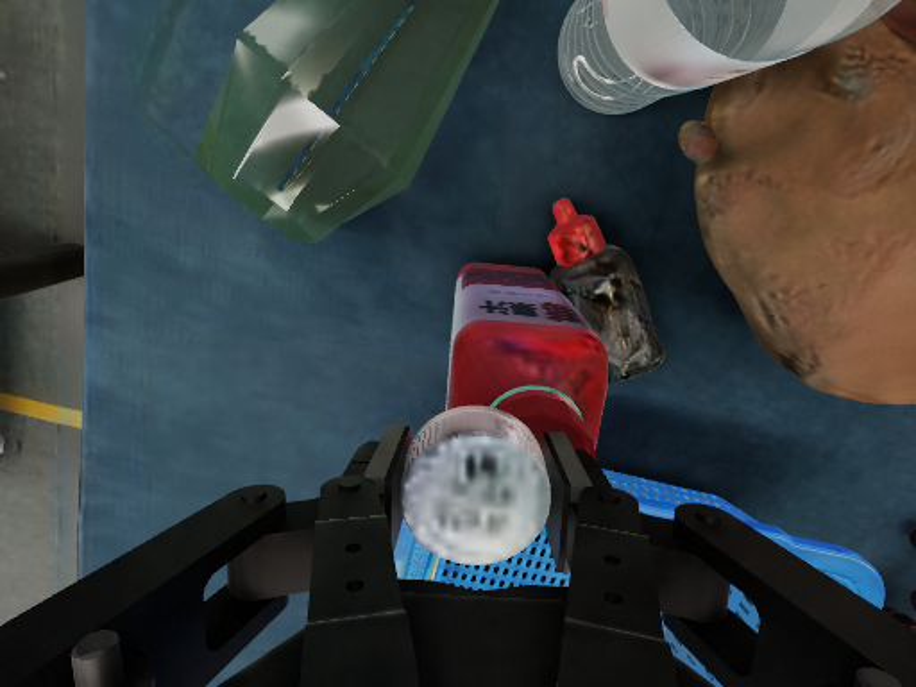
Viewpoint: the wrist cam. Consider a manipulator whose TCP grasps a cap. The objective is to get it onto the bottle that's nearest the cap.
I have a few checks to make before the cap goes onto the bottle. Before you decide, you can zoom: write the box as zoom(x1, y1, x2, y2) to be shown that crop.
zoom(220, 267, 640, 687)
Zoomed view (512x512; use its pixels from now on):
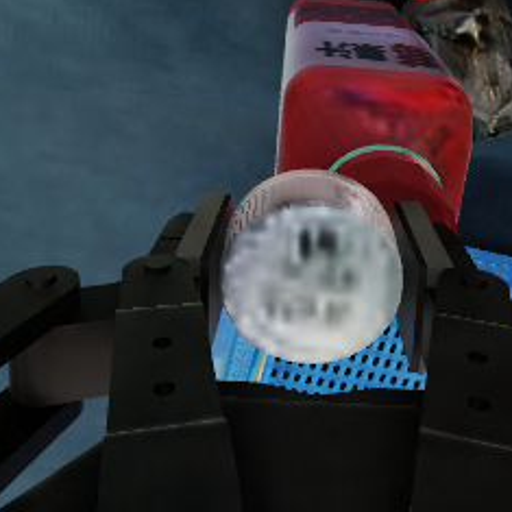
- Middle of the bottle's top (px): [389, 241]
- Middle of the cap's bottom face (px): [309, 248]
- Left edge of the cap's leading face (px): [226, 259]
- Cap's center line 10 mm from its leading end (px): [310, 270]
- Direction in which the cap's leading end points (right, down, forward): [0.02, -0.26, 0.97]
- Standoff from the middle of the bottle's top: 6 mm
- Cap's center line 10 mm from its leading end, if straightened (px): [310, 273]

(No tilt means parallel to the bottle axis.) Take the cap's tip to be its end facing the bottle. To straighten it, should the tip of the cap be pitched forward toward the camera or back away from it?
The tip should be pitched forward toward the camera.

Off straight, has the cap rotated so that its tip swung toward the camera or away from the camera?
Away from the camera

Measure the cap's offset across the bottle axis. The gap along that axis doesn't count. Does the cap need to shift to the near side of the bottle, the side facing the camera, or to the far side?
far

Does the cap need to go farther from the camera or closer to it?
Farther from the camera, by 5 mm.
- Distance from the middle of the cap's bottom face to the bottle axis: 20 mm
